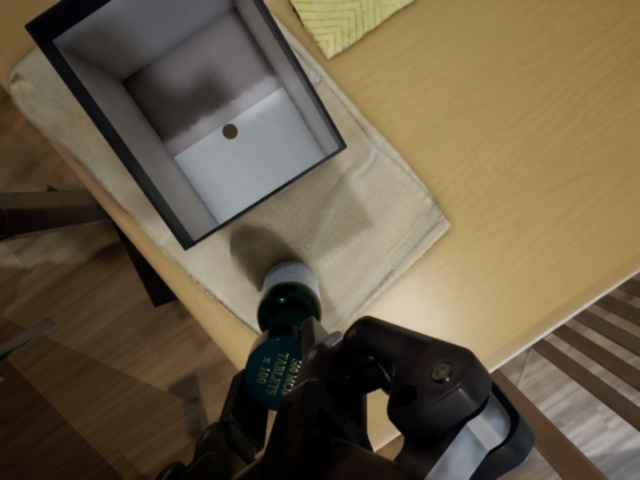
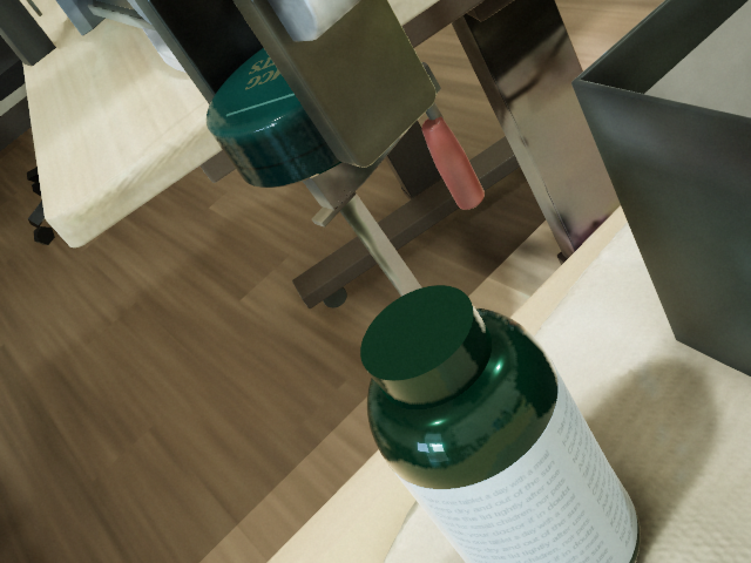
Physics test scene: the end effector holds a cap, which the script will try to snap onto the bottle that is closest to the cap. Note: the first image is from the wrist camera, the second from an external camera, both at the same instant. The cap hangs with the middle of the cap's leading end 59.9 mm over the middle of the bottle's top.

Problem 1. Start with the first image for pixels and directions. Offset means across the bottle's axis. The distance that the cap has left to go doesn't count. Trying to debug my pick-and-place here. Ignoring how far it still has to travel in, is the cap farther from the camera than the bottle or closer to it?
Closer
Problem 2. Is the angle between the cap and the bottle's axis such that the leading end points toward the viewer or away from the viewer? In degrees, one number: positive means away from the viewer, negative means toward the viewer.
-0.7
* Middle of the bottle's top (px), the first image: (289, 328)
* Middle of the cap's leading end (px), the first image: (287, 361)
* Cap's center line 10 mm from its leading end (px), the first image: (286, 371)
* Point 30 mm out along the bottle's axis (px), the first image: (288, 348)
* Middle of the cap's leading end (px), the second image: (324, 123)
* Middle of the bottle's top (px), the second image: (415, 331)
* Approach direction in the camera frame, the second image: [0.46, 0.68, 0.57]
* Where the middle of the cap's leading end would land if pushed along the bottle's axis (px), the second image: (446, 318)
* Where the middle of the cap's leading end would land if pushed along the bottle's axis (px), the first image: (289, 316)
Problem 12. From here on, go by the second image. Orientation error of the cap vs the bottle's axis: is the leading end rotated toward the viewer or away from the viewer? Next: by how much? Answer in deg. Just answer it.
Toward, 1.4°
